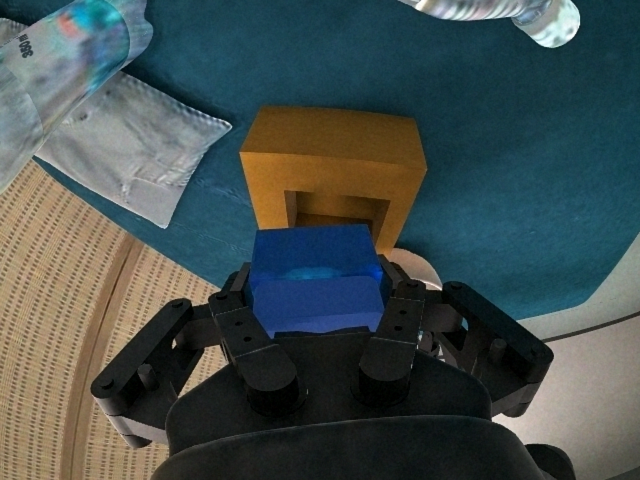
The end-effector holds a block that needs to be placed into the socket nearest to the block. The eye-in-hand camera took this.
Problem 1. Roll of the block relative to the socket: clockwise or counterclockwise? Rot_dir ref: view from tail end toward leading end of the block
counterclockwise

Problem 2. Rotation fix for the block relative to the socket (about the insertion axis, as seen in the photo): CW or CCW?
CW

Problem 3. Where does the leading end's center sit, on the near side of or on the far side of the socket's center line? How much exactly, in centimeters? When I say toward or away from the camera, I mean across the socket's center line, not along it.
near side, 0.49 cm

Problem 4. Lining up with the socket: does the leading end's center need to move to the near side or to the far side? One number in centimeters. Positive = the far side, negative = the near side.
+0.49

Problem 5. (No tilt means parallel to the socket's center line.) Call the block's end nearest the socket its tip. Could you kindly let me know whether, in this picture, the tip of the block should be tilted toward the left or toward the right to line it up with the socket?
The tip should be tilted toward the right.

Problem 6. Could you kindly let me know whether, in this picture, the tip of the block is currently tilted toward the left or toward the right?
The tip is tilted toward the left.

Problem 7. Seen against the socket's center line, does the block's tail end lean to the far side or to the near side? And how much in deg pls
near side, 19°

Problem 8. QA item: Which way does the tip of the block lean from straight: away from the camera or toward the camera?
The tip leans 19° away from the camera.

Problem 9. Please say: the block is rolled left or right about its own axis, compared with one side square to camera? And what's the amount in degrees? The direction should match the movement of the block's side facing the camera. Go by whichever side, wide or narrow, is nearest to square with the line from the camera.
right, 1°
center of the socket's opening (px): (334, 226)
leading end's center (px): (313, 267)
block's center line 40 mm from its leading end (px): (317, 320)
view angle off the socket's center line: 55°
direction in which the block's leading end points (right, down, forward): [-0.07, -0.64, 0.77]
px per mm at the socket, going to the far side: 0.8
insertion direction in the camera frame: [0.10, -0.84, 0.53]
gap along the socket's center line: 3.64 cm
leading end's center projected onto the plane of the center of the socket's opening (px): (319, 220)
